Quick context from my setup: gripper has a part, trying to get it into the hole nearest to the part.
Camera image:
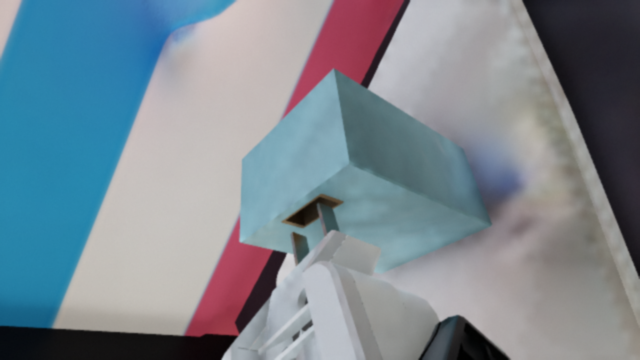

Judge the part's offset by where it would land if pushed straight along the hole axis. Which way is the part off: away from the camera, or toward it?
toward

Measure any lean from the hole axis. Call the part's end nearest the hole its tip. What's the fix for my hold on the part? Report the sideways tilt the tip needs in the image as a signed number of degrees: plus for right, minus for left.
6°

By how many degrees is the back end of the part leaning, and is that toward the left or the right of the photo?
6°, toward the right.

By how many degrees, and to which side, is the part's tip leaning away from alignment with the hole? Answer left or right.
6 degrees, left

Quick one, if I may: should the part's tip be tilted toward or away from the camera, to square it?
Toward
